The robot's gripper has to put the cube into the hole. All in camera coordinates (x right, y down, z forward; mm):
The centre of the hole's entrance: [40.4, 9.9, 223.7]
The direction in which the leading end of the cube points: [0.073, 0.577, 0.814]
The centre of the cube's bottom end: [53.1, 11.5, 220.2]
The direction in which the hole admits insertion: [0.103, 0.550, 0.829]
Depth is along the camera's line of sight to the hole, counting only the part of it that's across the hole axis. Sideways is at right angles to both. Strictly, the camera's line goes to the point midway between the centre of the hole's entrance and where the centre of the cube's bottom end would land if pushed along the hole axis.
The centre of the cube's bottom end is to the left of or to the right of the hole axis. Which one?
right
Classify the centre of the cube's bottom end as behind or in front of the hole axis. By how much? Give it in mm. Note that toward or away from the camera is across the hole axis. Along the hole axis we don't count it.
0.3 mm in front
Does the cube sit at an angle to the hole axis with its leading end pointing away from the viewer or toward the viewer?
toward
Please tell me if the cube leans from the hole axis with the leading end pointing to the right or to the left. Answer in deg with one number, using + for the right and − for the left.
-1
